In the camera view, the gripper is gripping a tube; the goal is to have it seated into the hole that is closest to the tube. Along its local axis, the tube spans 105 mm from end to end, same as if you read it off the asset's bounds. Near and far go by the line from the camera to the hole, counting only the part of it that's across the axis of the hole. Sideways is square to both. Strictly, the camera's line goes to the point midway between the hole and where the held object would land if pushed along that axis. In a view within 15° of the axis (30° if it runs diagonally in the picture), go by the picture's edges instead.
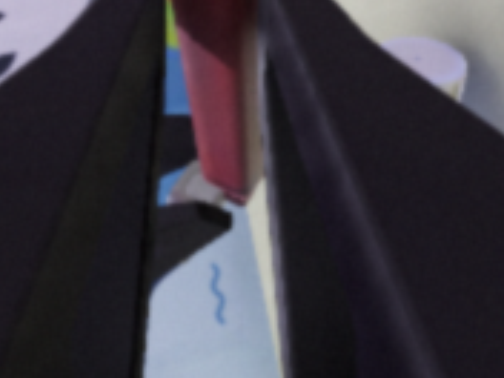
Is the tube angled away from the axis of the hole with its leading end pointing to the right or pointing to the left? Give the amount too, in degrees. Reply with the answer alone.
right, 15.5 degrees
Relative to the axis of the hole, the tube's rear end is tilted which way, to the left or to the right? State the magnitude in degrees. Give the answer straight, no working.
left, 15.5 degrees
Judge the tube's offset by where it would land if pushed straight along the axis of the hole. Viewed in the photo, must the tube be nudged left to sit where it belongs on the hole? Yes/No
Yes
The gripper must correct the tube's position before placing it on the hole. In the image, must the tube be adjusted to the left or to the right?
To the left
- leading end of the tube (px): (238, 192)
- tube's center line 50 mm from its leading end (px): (226, 61)
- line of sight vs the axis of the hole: 22.1 degrees
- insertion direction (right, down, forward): [-0.14, 0.52, 0.84]
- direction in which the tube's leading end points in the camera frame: [0.10, 0.62, 0.78]
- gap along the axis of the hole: 3 mm
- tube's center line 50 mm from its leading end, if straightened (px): (300, 90)
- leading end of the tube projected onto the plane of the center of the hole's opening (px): (236, 196)
